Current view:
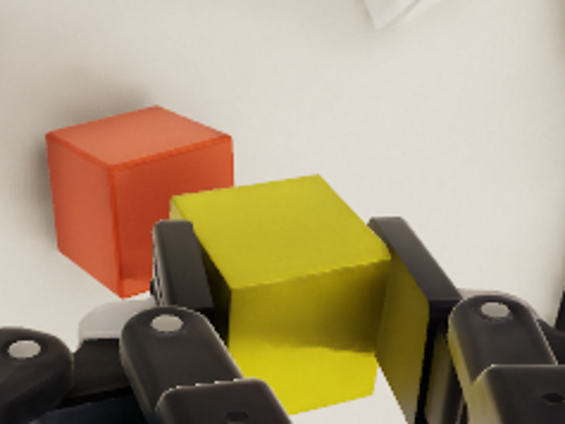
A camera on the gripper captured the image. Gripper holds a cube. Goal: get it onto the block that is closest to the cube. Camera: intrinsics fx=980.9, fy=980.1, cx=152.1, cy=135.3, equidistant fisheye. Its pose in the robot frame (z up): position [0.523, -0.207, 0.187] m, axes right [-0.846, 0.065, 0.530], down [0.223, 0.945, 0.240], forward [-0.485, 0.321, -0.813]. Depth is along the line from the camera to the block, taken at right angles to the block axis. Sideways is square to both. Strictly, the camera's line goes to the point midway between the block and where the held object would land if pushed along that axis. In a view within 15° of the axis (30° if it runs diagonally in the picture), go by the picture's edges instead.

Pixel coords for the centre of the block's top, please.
(179, 218)

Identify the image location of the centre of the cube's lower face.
(242, 253)

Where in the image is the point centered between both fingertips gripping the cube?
(277, 264)

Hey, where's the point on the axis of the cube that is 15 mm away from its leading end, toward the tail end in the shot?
(273, 297)

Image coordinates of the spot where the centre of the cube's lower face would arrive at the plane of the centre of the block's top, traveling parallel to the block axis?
(180, 218)

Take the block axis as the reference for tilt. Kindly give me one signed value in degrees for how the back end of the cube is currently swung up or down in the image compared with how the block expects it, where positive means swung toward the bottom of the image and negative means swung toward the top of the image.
+16.3°

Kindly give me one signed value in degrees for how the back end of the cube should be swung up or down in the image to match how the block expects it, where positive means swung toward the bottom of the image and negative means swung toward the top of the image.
-16.3°

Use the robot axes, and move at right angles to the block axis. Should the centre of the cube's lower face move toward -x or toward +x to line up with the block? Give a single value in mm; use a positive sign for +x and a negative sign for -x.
0

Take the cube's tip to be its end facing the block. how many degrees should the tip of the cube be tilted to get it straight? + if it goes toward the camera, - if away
+6.5°

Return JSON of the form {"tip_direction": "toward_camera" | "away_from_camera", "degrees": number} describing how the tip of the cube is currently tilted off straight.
{"tip_direction": "away_from_camera", "degrees": 6.5}

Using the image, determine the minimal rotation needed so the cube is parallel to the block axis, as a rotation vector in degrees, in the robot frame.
[9, -15, 0]

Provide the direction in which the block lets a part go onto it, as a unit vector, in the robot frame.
[0.00, 0.00, -1.00]

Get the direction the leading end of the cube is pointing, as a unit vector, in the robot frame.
[-0.26, -0.15, -0.95]

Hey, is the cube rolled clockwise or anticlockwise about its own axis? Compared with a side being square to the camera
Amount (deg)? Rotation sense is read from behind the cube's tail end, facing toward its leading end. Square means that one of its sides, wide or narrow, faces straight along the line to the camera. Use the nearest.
clockwise, 31.5 degrees
